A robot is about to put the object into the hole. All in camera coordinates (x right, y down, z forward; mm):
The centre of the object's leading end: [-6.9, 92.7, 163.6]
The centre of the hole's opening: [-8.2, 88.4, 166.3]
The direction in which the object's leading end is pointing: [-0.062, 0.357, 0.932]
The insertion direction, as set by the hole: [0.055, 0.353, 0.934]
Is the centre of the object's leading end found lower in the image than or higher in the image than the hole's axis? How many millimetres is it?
Lower, 4.9 mm

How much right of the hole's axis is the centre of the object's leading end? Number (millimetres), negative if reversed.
1.4

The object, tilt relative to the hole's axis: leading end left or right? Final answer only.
Left

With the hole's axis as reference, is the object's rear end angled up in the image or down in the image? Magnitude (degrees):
0 deg
